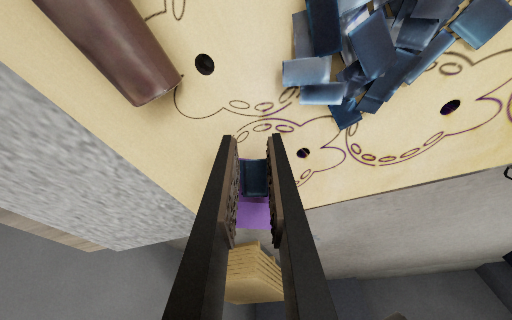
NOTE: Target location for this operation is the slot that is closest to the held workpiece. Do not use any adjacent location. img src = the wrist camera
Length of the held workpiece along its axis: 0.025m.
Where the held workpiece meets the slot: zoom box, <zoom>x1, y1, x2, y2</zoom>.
<zoom>200, 130, 300, 230</zoom>
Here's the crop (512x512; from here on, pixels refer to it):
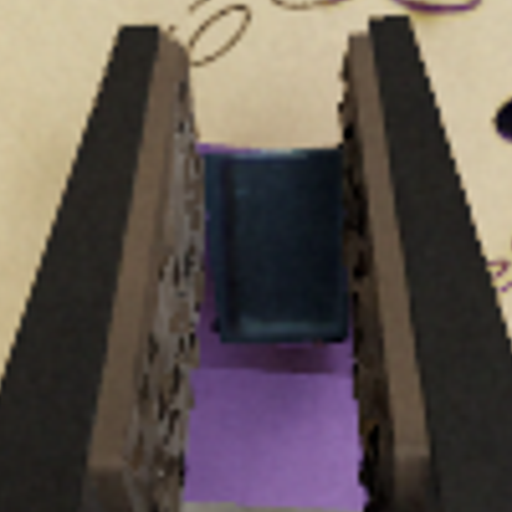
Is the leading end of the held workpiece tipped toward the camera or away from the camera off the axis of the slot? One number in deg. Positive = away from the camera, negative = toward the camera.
-18
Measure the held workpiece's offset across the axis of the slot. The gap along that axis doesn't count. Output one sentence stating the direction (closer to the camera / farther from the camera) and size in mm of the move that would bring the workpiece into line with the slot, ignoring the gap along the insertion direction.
Move it 4.8 mm farther from the camera.
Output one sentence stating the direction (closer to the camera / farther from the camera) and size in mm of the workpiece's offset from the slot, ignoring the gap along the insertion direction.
The workpiece is 4.8 mm closer to the camera.
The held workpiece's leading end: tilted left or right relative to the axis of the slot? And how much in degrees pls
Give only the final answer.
right, 14 degrees
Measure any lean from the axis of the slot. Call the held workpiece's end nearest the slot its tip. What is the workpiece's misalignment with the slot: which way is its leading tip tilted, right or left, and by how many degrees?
Right, 14 degrees
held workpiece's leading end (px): [284, 340]
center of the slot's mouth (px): [281, 333]
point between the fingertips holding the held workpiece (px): [269, 125]
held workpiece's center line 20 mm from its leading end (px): [273, 189]
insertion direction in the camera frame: [-0.14, 0.74, 0.66]
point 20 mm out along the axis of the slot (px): [304, 228]
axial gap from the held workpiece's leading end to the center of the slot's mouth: 5.2 mm
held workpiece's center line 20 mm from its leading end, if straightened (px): [310, 227]
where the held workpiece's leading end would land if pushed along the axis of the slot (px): [278, 365]
